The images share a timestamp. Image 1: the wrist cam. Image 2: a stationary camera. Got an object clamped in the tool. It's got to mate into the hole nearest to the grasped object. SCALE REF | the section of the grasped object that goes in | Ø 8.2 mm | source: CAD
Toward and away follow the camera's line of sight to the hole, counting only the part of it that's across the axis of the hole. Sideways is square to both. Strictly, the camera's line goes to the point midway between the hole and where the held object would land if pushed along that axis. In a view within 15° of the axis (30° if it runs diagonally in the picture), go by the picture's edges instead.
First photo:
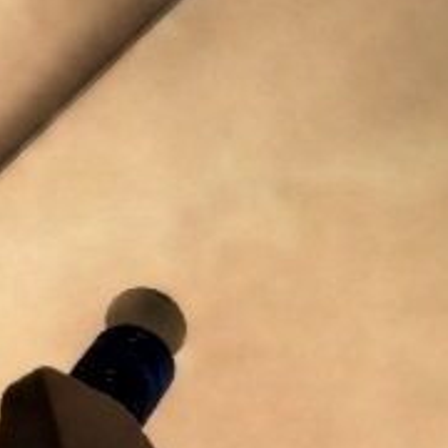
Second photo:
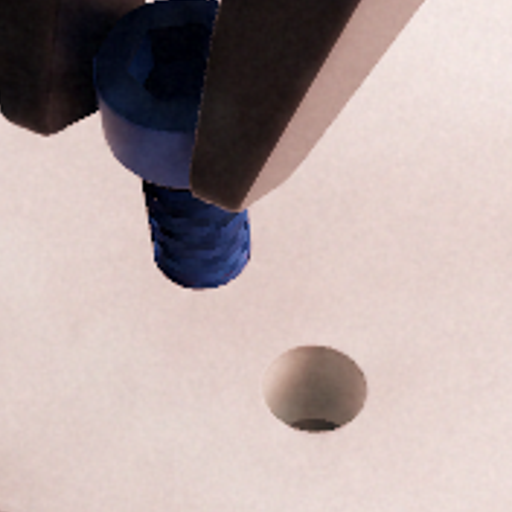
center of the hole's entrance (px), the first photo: (145, 325)
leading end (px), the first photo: (133, 361)
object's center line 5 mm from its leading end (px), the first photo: (115, 386)
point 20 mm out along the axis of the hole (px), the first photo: (88, 419)
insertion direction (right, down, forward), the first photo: [0.34, -0.51, 0.79]
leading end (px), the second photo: (202, 252)
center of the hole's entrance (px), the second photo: (313, 387)
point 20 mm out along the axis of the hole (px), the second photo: (312, 269)
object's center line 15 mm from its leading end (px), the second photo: (192, 156)
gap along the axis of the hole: 20.7 mm
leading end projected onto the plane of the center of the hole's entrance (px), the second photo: (213, 373)
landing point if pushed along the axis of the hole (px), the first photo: (189, 267)

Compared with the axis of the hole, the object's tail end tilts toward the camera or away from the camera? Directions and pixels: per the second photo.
toward

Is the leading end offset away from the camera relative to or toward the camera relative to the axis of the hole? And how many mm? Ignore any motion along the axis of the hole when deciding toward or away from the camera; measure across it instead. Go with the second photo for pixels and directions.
1.7 mm away

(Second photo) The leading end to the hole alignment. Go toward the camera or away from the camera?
toward

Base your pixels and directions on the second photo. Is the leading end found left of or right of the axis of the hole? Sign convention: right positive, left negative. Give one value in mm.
-8.8

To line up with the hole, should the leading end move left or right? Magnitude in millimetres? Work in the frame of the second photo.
8.8 mm right

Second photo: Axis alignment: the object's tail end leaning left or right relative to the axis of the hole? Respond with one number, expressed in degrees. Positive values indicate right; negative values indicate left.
0

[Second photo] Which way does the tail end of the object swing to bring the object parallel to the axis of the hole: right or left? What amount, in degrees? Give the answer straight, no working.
0 degrees
